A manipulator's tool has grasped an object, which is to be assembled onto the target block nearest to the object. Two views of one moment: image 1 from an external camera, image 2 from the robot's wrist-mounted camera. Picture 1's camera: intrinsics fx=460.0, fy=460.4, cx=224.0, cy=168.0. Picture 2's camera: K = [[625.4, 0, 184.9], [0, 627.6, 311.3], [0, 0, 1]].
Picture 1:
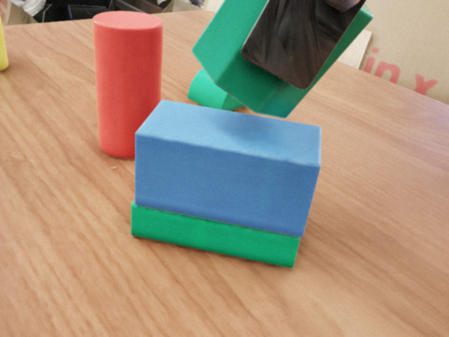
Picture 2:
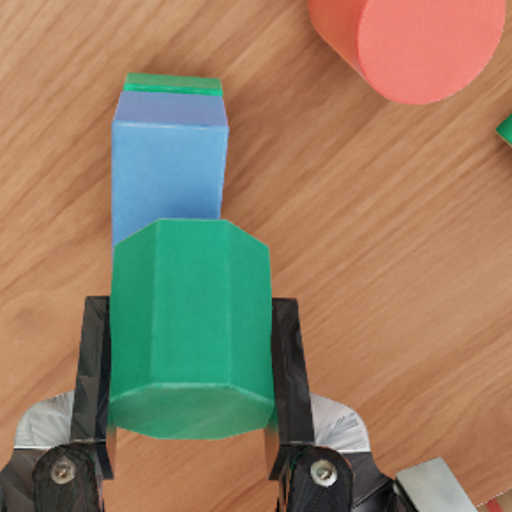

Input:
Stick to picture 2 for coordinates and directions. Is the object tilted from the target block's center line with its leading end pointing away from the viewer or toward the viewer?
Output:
toward
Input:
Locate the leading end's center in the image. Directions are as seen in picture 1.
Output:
(241, 78)
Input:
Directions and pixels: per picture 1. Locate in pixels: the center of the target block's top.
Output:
(233, 128)
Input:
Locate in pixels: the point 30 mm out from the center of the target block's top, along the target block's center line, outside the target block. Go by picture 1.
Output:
(243, 39)
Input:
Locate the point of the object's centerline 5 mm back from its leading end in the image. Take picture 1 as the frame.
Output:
(250, 66)
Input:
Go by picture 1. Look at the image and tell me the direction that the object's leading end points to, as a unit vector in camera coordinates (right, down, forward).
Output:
[-0.56, 0.67, 0.49]
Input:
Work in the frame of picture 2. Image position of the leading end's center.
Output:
(191, 261)
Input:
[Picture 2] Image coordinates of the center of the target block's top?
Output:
(165, 233)
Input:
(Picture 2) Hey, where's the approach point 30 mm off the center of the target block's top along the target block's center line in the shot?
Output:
(162, 290)
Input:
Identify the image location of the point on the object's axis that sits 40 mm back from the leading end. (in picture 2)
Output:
(191, 414)
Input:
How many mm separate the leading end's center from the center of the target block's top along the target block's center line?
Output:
15.4 mm
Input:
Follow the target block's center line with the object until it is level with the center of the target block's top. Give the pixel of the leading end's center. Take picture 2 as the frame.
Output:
(190, 234)
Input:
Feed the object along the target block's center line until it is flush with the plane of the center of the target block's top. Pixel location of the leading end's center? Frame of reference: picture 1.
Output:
(236, 120)
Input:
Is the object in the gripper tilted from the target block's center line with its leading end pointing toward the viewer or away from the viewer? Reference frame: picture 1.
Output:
away
